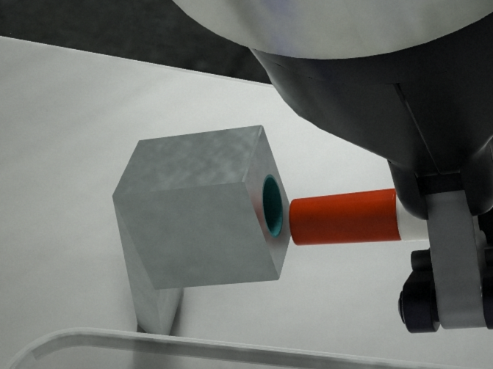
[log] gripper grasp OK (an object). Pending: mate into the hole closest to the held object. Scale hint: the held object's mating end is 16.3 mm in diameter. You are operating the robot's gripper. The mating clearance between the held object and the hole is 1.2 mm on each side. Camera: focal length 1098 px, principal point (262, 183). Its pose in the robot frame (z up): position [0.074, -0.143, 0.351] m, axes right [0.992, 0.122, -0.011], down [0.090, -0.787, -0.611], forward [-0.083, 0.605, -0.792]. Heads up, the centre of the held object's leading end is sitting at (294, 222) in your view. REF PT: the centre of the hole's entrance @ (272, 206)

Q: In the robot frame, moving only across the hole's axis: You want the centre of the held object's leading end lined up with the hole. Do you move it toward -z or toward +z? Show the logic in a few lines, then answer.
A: Move toward the bottom of the picture ≈ -6.0 mm, along [0.19, -0.79, -0.58]
Move away from the viewer ≈ -10.1 mm, along [0.24, 0.61, -0.75]
z: -6.0 × -0.58 + -10.1 × -0.75 = 11.1 mm
Final answer: +z
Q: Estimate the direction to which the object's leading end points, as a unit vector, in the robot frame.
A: [-0.97, -0.02, -0.25]
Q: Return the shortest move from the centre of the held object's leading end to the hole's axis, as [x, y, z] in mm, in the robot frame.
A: [-3.6, -1.5, 11.1]
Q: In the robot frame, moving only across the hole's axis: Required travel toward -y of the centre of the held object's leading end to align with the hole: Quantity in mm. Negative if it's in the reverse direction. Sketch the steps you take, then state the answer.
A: Move toward the bottom of the picture ≈ -6.0 mm, along [0.19, -0.79, -0.58]
Move away from the viewer ≈ -10.1 mm, along [0.24, 0.61, -0.75]
y: -6.0 × -0.79 + -10.1 × 0.61 = -1.4 mm
Final answer: 1.4
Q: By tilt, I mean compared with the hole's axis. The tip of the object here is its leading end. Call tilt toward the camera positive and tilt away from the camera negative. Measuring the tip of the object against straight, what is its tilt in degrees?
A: +3°
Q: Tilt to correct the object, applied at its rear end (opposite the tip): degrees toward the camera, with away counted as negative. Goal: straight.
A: 3°
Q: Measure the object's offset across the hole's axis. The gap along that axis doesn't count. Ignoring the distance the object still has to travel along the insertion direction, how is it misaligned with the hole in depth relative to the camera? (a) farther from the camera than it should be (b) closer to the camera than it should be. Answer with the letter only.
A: a
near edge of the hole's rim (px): (263, 206)
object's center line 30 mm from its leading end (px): (384, 215)
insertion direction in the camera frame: [-0.94, 0.10, 0.32]
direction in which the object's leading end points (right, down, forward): [-0.96, 0.09, 0.27]
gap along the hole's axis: 3.5 mm
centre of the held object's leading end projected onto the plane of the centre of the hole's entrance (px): (284, 223)
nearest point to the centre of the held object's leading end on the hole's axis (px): (283, 205)
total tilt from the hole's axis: 3°
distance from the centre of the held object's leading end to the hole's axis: 11.7 mm
